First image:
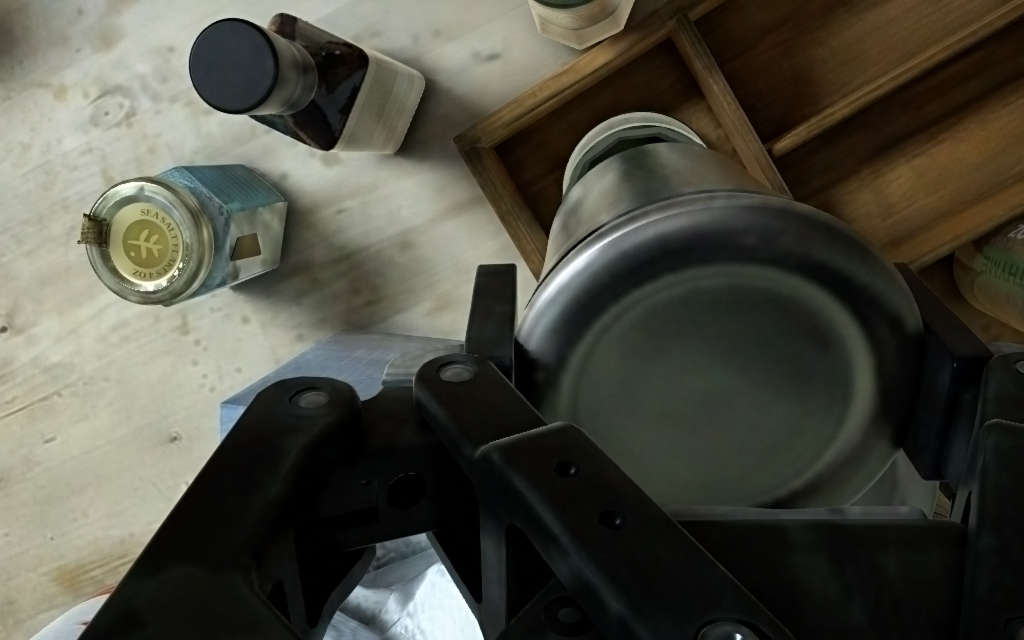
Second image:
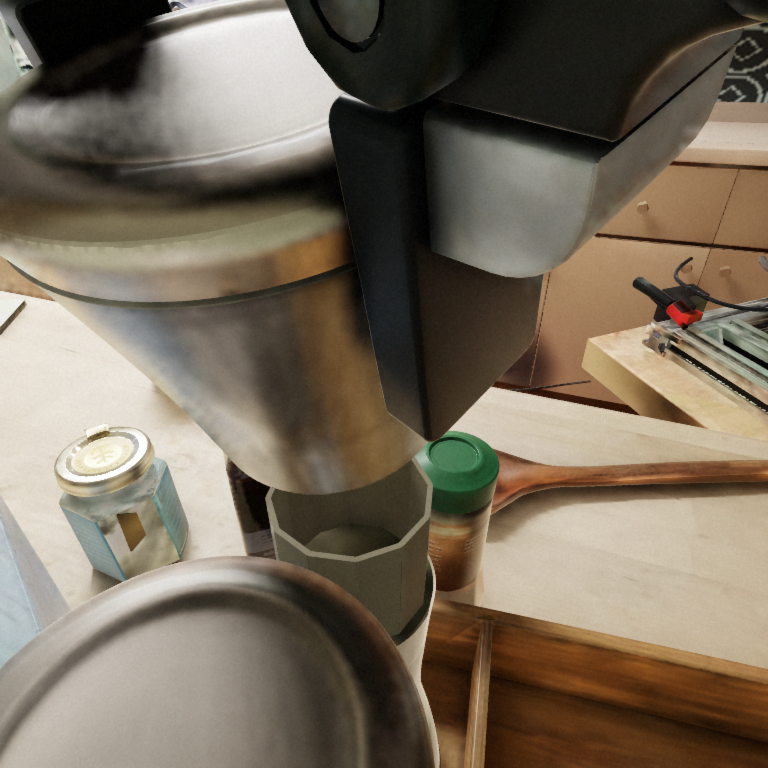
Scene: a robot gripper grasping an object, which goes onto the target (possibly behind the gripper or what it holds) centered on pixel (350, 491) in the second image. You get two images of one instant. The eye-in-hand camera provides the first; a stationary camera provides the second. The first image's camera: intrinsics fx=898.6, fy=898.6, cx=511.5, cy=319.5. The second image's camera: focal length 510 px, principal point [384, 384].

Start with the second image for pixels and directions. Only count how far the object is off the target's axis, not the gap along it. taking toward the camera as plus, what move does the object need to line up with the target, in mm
-6.0 mm

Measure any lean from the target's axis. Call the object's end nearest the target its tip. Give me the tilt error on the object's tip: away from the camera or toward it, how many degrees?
Away from the camera, 16°

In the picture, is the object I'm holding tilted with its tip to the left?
No

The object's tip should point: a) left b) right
a

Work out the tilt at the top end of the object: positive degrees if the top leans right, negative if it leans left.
-8°

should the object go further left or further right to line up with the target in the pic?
further right

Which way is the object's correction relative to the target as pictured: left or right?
Right

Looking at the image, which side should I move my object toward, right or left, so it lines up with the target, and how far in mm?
Right, 3.1 mm
